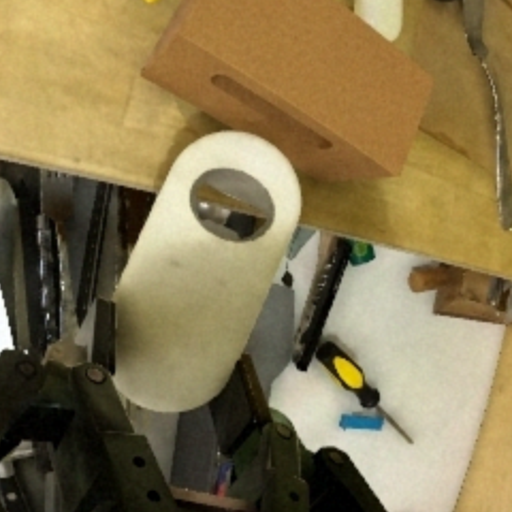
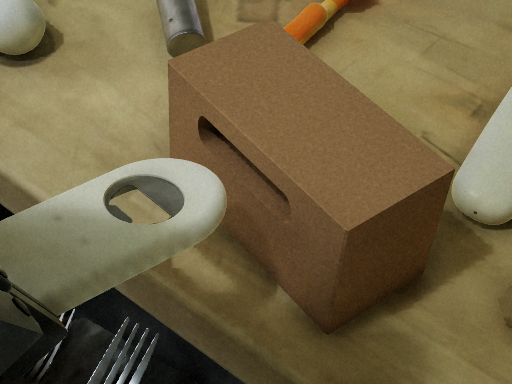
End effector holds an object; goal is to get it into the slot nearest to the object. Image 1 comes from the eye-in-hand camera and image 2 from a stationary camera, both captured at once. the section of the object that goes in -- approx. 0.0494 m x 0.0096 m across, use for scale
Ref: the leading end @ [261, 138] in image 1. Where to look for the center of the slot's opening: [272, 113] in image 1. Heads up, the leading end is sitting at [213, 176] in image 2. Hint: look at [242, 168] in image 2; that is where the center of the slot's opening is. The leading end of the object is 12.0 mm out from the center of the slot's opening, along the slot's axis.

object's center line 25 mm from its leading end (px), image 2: [152, 206]

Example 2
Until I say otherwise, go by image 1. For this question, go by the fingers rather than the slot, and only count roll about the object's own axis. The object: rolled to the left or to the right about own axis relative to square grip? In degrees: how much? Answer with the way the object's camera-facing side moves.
13° left

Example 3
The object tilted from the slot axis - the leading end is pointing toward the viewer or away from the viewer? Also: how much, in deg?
0°

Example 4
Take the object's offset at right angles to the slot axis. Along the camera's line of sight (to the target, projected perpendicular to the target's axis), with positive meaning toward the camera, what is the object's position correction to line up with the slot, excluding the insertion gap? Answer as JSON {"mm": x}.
{"mm": -3}

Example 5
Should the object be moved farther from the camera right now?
Yes
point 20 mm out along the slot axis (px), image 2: [195, 192]
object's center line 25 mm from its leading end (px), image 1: [233, 199]
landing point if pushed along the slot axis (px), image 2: [241, 162]
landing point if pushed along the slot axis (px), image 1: [274, 111]
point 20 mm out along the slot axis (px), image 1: [251, 159]

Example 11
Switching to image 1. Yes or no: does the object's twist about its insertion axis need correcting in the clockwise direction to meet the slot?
Yes

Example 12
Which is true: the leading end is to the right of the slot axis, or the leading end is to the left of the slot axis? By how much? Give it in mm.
0 mm

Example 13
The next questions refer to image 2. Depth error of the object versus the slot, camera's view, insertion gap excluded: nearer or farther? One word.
nearer
